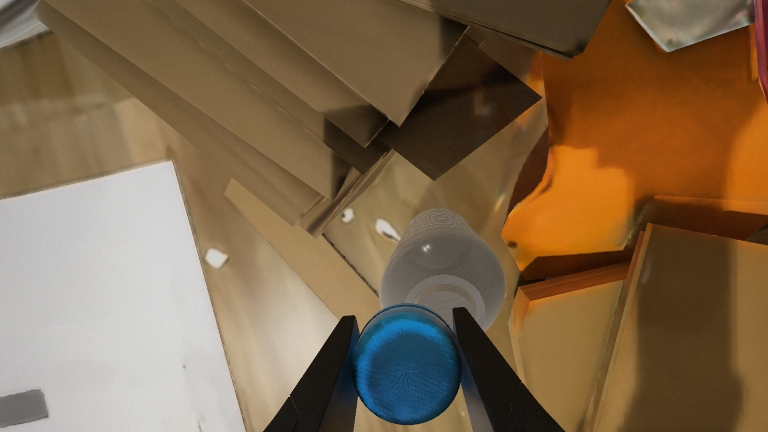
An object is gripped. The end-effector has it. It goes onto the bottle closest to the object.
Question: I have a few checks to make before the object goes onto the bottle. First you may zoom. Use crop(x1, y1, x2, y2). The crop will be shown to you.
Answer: crop(300, 172, 560, 432)
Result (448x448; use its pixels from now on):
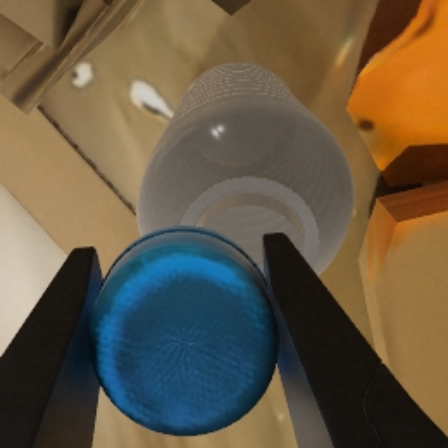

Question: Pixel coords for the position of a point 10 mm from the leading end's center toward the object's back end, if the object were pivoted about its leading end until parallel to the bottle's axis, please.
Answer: x=184, y=340

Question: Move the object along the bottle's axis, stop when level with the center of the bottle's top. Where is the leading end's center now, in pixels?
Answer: x=186, y=248

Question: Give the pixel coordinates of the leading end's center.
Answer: x=185, y=313

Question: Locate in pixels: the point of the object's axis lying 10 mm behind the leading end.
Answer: x=184, y=331

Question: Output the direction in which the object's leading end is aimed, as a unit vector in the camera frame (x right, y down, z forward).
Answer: [0.07, 0.03, 1.00]

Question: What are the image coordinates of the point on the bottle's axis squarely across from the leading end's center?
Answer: x=261, y=329

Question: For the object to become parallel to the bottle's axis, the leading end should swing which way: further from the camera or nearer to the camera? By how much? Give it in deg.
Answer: 9° nearer

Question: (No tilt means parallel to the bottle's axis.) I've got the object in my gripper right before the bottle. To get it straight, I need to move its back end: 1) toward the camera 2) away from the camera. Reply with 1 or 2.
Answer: 2

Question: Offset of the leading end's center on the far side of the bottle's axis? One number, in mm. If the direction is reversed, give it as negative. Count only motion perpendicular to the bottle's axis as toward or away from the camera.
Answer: -4

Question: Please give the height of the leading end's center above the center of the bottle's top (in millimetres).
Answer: 33
